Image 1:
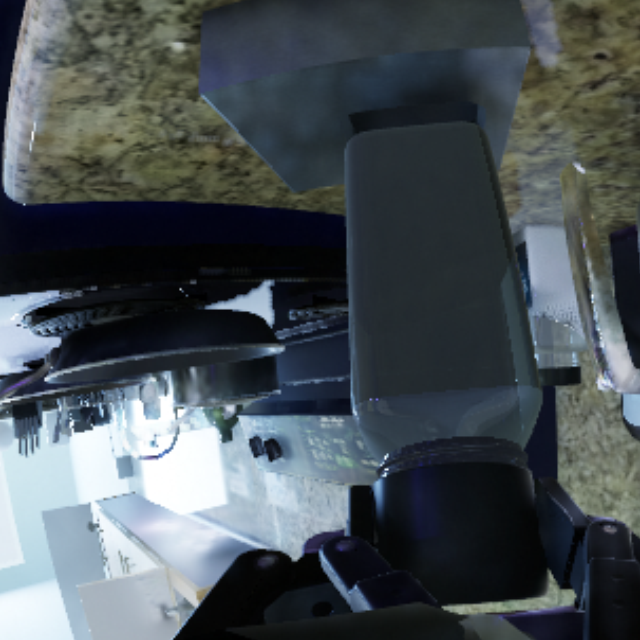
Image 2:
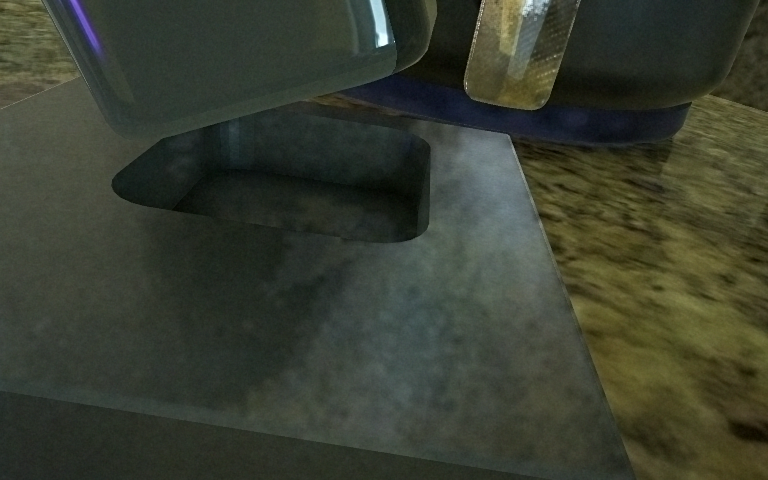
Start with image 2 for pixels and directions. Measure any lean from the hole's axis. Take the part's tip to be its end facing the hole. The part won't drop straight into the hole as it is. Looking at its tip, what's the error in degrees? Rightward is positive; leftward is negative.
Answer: +23°
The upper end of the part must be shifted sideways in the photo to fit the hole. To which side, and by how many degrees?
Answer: Right, 23°
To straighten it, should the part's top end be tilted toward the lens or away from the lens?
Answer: Toward the lens, 7 degrees.
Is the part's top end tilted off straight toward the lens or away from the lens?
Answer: Away from the lens, 7 degrees.
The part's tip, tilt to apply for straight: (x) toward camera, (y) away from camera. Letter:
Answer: y
